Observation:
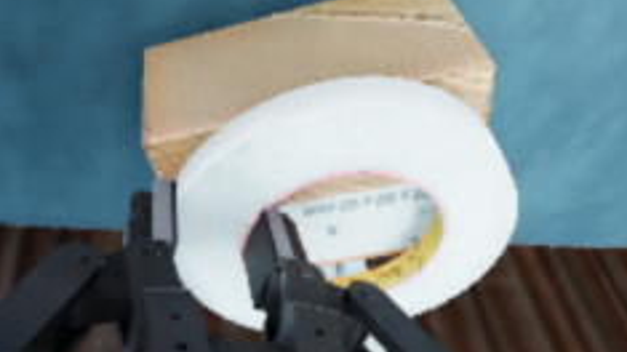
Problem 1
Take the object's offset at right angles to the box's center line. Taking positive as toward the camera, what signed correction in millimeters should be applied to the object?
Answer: +6.2 mm
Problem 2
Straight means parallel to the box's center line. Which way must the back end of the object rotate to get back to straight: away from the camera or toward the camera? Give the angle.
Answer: Toward the camera, 1.6°
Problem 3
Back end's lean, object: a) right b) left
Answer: b
